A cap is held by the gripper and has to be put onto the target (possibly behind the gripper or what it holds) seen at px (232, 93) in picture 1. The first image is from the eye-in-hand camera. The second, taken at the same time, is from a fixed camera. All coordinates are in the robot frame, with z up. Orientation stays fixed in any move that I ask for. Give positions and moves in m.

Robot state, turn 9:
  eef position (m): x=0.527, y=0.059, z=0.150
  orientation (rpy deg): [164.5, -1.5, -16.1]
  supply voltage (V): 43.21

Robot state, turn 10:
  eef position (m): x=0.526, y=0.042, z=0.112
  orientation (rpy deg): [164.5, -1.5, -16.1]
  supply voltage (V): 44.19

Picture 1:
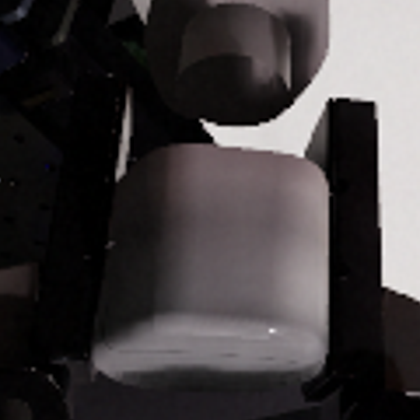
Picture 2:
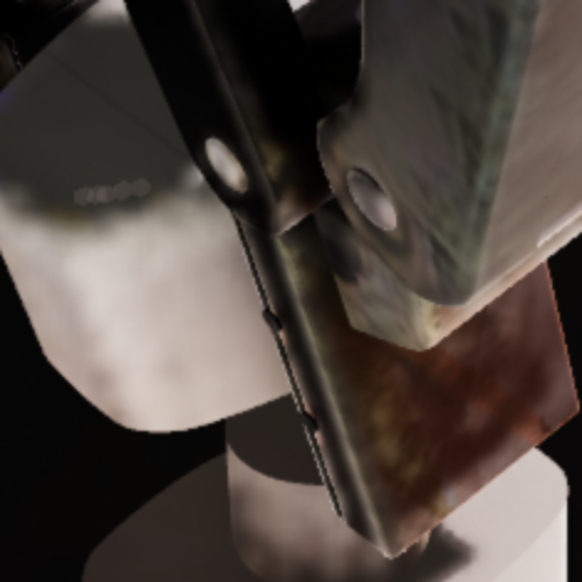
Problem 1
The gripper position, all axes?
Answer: x=0.526, y=0.042, z=0.112

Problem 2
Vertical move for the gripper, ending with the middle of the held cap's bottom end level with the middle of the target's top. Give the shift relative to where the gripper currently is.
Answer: x=0.000, y=0.000, z=-0.019

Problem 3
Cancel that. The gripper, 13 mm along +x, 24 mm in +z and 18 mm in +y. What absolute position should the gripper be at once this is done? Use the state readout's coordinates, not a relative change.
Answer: x=0.539, y=0.060, z=0.136

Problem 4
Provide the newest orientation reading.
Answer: [164.5, -1.5, -16.1]
